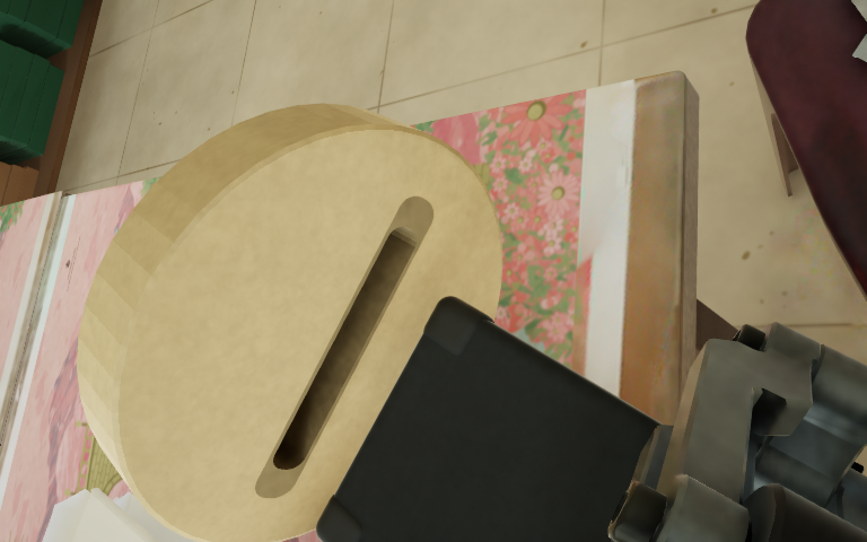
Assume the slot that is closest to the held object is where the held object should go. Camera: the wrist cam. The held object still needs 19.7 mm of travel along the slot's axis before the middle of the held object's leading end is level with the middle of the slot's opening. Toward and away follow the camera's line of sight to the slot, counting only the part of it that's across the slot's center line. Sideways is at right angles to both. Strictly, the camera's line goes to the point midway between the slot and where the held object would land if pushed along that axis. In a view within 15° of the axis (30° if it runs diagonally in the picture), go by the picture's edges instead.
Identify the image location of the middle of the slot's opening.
[345, 350]

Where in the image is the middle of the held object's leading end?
[382, 412]

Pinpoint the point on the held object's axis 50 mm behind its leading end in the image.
[506, 514]

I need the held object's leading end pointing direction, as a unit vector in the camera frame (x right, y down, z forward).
[-0.67, -0.38, 0.64]

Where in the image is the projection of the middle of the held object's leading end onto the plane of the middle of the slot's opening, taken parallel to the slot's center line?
[342, 380]

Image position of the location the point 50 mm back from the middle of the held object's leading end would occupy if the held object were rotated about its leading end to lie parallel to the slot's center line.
[506, 513]

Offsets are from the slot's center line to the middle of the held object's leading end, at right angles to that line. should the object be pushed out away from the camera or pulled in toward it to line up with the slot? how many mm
pulled in toward the camera, 7.7 mm

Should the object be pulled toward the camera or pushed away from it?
pulled

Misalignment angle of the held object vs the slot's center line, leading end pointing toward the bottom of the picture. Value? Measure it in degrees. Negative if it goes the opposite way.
0
